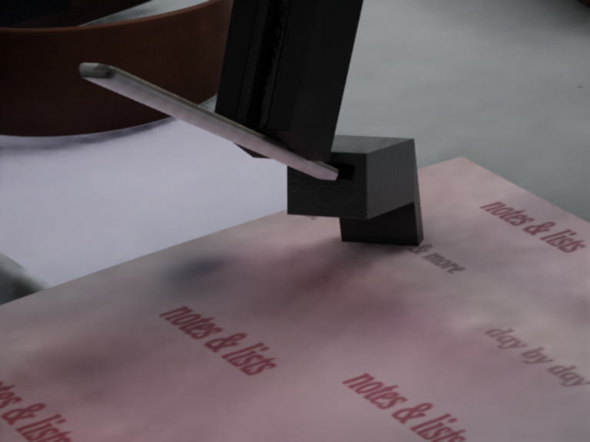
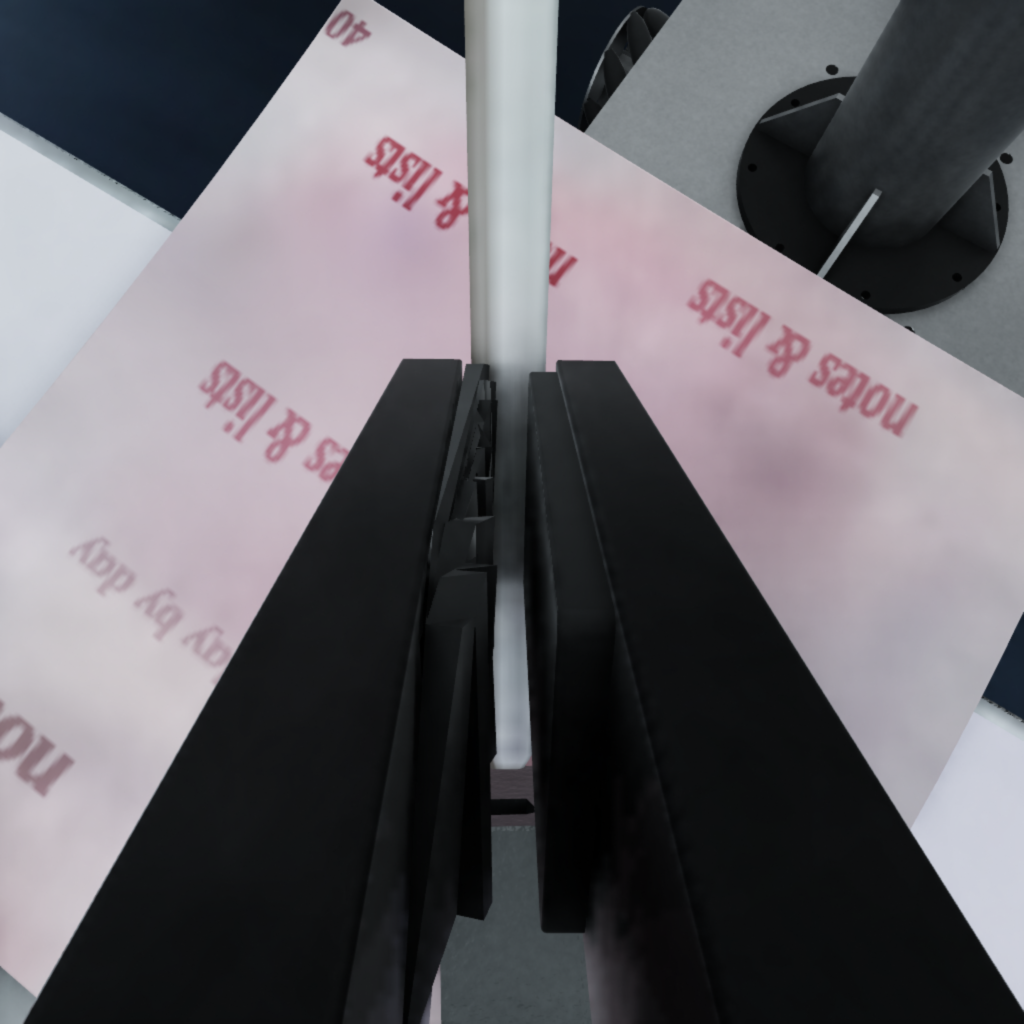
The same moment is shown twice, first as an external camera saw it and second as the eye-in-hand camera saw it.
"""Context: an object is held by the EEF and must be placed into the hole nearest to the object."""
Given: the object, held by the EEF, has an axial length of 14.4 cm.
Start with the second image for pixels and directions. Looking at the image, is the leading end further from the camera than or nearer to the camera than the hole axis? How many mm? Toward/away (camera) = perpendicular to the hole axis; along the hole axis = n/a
0 mm
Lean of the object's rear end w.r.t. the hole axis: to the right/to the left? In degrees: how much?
right, 1°
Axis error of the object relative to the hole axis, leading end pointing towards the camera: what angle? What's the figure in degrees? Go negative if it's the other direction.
-17
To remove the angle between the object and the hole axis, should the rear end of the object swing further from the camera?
yes
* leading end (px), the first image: (329, 174)
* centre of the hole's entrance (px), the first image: (340, 171)
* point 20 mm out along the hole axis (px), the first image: (312, 180)
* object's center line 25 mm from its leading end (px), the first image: (294, 159)
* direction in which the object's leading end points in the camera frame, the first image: [0.40, 0.15, 0.90]
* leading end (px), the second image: (505, 761)
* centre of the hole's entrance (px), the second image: (500, 806)
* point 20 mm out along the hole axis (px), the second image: (499, 665)
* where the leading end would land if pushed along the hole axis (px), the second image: (505, 805)
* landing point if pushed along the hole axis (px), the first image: (338, 171)
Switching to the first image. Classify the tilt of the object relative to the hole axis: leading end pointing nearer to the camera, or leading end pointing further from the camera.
further
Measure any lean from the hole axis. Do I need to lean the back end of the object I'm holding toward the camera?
No.
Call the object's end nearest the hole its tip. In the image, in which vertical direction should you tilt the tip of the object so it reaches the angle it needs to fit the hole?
Up
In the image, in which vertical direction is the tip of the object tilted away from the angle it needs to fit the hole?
Down
